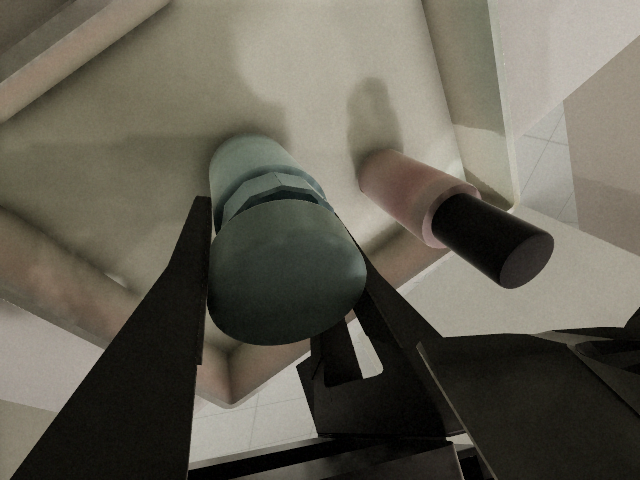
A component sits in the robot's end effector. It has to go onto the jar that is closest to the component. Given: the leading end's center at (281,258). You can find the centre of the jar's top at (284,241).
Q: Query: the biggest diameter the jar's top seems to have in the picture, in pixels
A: 117 px
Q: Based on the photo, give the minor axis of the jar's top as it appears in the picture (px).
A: 98 px
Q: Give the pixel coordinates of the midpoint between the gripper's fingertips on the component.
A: (267,212)
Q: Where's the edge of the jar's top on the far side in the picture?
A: (302,281)
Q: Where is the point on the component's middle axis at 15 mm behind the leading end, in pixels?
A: (292,296)
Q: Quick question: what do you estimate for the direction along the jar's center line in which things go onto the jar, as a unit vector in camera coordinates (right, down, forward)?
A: [-0.33, -0.48, 0.81]
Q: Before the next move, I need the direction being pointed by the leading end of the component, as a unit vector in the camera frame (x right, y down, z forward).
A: [-0.29, -0.60, 0.75]
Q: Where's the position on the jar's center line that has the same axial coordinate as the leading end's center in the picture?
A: (288,249)
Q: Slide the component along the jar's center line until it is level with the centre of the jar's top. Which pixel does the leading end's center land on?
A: (278,250)
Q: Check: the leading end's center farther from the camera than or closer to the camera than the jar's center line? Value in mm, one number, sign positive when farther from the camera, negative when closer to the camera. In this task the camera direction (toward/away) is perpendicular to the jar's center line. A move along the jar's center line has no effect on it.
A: 2
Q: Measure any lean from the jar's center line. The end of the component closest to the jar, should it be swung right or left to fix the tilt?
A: It should be swung left.
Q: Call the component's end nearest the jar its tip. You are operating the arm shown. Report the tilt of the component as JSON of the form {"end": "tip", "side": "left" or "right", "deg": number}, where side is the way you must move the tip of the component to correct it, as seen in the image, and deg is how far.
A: {"end": "tip", "side": "left", "deg": 5}
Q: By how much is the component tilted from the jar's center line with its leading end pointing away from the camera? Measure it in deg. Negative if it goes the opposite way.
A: -7
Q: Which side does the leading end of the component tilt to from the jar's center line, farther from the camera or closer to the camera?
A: Closer
